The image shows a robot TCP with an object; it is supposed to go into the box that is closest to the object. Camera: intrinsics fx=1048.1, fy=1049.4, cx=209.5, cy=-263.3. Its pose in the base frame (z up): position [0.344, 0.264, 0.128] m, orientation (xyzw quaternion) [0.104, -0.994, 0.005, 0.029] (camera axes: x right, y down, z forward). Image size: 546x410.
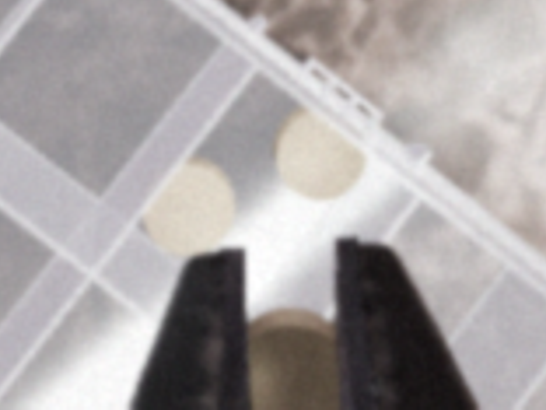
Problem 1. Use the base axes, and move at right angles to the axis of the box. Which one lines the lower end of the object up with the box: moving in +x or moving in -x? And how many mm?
0.4 mm +x
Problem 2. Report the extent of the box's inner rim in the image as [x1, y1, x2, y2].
[96, 69, 416, 400]
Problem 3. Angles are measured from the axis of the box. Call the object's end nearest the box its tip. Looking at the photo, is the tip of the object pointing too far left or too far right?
It's pointing too far right.
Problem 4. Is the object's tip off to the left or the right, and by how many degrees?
The right, 7°
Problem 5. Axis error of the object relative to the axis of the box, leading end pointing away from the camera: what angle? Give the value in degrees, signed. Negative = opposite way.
-1
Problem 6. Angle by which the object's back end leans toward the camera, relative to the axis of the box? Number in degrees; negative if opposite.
-1
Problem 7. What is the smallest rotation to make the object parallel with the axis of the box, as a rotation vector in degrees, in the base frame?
[4, -5, 0]
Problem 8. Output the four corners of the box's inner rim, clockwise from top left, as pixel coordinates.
[257, 69], [416, 195], [258, 400], [96, 274]
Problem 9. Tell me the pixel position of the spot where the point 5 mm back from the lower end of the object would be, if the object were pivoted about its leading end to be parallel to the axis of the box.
[298, 394]
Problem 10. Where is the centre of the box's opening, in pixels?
[258, 234]
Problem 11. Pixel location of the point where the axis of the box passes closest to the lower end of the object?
[286, 361]
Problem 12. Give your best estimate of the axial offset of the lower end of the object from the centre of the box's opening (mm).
25.2
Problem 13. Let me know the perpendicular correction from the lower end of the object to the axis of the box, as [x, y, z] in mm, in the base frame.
[0.4, 0.1, 0.0]
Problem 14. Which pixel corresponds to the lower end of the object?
[290, 360]
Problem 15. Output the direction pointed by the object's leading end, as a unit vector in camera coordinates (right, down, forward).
[0.05, -0.04, 1.00]
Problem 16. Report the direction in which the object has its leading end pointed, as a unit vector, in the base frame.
[-0.10, -0.06, -0.99]
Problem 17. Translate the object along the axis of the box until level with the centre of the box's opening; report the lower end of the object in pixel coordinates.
[261, 234]
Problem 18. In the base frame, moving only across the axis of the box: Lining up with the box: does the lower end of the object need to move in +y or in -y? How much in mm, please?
0.1 mm +y
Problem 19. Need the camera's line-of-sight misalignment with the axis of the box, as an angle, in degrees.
26
